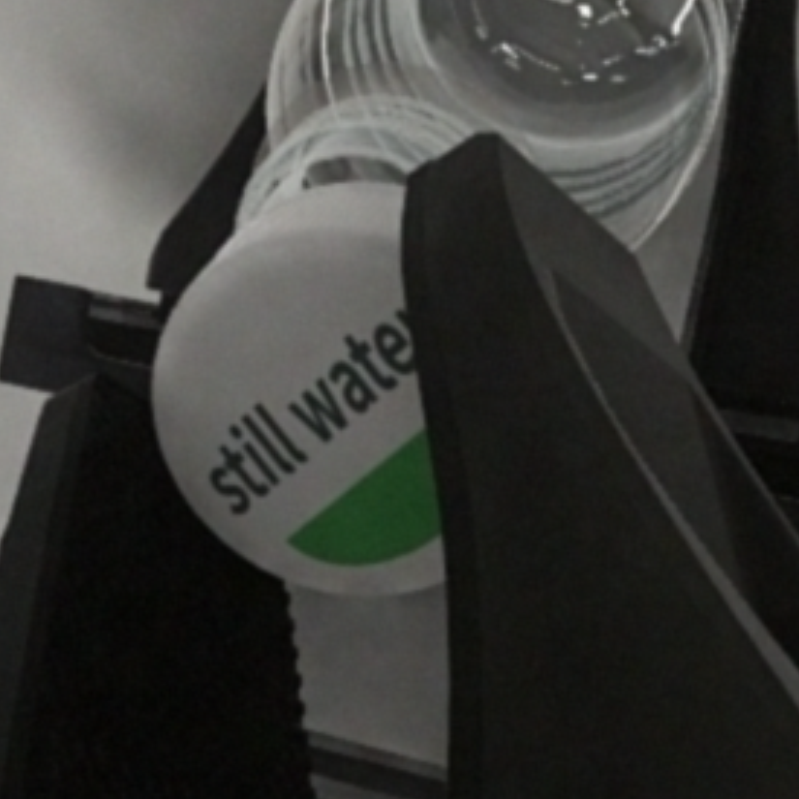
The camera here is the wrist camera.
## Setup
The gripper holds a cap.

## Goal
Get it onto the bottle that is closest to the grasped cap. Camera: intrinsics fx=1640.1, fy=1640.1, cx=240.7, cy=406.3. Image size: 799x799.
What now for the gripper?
Move the cap 8.1 mm left. Then slide it straight on.
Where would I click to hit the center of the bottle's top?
(354, 268)
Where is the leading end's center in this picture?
(374, 365)
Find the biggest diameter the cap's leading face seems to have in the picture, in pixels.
383 px
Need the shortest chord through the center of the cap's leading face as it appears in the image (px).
340 px
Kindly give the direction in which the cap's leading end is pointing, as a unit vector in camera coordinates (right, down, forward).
[0.31, -0.41, 0.86]
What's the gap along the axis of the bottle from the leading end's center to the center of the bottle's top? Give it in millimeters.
25.2 mm
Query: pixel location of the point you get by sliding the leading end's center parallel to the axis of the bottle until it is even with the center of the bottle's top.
(437, 265)
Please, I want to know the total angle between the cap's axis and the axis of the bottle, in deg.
1°
